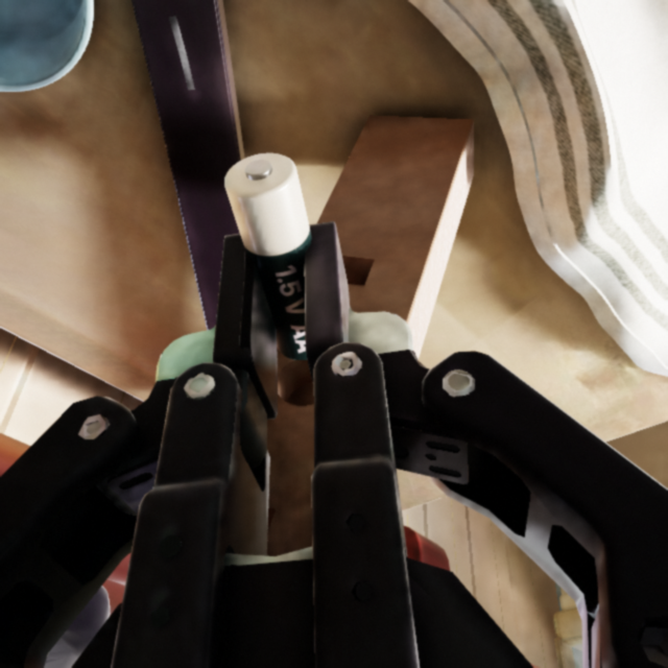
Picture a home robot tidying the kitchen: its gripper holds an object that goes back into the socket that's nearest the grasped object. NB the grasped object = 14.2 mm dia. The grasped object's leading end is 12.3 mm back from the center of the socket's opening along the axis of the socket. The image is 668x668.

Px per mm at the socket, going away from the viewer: 3.1
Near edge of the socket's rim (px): [312, 404]
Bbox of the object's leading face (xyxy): [277, 320, 333, 363]
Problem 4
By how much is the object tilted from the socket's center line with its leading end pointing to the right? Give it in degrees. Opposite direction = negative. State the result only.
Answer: -1
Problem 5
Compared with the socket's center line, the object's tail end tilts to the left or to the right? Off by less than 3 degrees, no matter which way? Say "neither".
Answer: neither
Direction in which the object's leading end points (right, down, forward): [0.15, 0.67, 0.73]
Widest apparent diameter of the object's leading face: 58 px
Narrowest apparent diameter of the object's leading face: 42 px
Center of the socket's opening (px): [305, 380]
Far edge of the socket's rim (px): [298, 358]
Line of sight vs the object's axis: 43 degrees
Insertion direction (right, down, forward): [0.15, 0.64, 0.75]
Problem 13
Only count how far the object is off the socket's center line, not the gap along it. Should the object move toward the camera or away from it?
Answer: toward
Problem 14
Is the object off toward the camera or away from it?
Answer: away
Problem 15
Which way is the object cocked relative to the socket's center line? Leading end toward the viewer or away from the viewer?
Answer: Toward
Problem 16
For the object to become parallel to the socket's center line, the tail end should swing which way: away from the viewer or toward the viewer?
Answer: Toward
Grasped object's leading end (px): [305, 341]
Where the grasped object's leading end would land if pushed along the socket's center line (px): [314, 370]
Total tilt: 2 degrees
